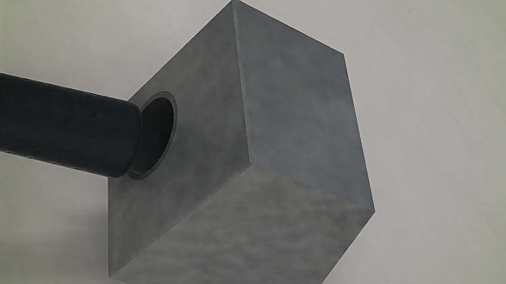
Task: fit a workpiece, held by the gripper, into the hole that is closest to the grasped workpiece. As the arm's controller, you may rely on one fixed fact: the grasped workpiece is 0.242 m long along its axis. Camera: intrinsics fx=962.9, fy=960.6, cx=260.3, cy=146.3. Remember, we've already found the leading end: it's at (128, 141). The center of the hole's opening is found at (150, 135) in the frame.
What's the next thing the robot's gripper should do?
Swing the workpiece's back end 7° toward the top of the picture and 6° toward the viewer, pivoting on its leading end. Move the workpiece 3.9 mm toward the top of the picture and 1.3 mm toward the viewer. Then guide it straight in.
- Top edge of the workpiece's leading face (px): (138, 104)
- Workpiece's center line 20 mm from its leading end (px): (61, 126)
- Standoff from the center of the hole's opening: 5.0 mm
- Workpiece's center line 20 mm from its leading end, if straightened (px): (66, 118)
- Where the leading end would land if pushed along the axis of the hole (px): (143, 147)
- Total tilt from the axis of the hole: 10°
